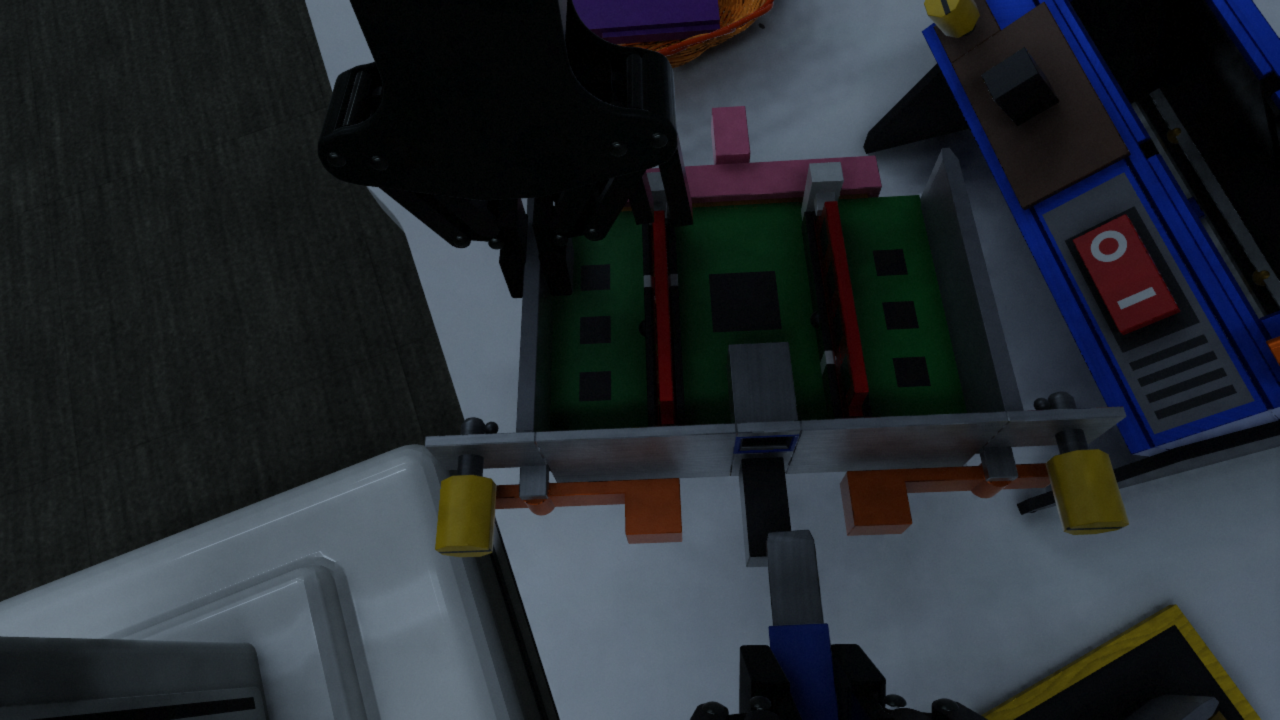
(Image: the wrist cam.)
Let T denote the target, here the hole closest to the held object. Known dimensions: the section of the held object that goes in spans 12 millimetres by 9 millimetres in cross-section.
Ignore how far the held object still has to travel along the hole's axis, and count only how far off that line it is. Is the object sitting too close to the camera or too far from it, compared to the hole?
Too close

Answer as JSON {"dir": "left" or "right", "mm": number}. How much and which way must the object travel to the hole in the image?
{"dir": "left", "mm": 4}

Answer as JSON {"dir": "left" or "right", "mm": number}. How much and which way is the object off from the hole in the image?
{"dir": "right", "mm": 4}
